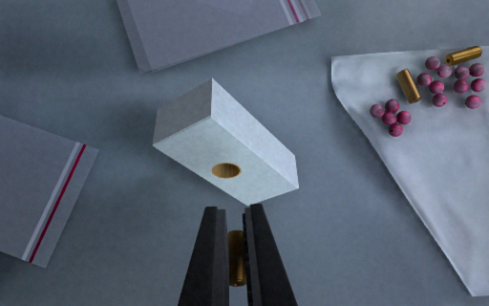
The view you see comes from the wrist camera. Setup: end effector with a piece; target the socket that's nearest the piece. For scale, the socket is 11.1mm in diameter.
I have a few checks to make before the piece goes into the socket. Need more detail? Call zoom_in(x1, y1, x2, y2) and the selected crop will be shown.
zoom_in(130, 126, 310, 306)
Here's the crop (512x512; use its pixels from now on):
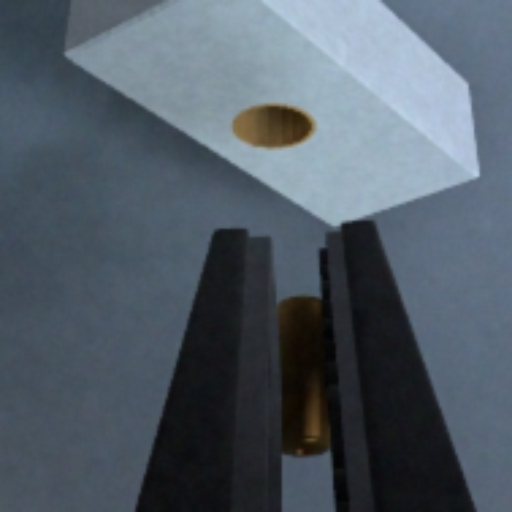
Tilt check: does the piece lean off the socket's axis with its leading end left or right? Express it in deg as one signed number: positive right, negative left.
0
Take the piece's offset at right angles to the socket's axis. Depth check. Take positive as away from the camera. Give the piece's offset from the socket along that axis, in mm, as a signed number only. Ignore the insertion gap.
+2.3
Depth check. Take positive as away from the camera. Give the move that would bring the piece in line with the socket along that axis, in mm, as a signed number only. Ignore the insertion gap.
-2.3
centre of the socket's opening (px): (273, 127)
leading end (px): (302, 302)
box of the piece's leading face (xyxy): [275, 293, 329, 311]
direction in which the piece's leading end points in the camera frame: [-0.02, -0.85, 0.53]
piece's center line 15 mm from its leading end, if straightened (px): (304, 413)
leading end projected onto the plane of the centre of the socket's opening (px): (300, 134)
